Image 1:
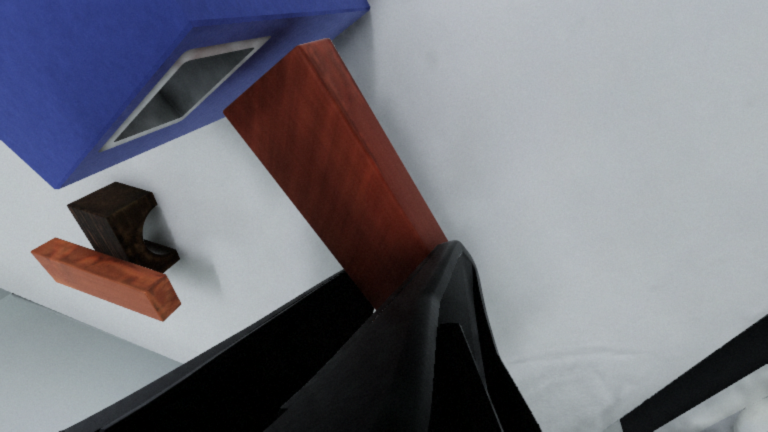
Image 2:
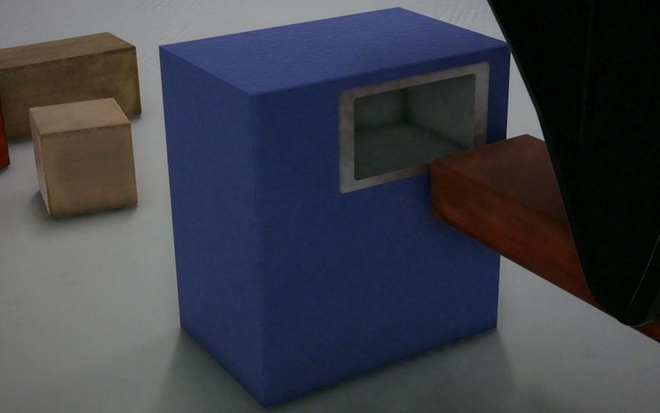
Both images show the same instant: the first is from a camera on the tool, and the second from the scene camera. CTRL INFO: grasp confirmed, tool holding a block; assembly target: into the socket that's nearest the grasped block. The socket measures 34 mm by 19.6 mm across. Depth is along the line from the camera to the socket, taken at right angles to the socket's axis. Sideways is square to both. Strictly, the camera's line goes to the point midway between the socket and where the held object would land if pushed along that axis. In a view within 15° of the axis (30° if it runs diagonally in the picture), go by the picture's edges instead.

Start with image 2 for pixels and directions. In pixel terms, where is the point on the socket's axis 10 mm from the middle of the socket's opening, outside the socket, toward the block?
[442, 138]
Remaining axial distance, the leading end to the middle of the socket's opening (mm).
6 mm
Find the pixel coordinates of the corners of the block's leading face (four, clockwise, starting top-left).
[429, 158], [526, 132], [524, 188], [429, 217]
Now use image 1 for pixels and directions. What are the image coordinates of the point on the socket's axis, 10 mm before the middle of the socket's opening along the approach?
[214, 134]
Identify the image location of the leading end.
[273, 74]
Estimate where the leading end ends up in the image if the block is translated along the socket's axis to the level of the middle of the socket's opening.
[257, 51]
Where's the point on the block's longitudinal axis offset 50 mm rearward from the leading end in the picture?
[381, 233]
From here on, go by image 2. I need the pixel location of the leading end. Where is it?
[478, 174]
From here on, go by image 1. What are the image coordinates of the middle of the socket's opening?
[183, 95]
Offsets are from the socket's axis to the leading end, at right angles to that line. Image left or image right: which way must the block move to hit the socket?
Image left
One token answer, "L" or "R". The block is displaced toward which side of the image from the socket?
R
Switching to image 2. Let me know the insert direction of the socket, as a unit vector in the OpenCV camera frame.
[-0.53, -0.33, 0.78]
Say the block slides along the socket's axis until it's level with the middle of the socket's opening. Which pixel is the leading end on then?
[463, 166]
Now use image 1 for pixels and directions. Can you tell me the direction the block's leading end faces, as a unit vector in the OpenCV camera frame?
[-0.51, -0.78, -0.36]
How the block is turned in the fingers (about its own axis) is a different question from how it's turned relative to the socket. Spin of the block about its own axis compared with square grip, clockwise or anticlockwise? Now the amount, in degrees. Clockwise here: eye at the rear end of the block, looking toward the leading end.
Anticlockwise, 1 degree
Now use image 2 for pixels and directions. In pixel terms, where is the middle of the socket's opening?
[416, 126]
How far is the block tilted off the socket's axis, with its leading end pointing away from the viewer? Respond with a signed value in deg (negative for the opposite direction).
0
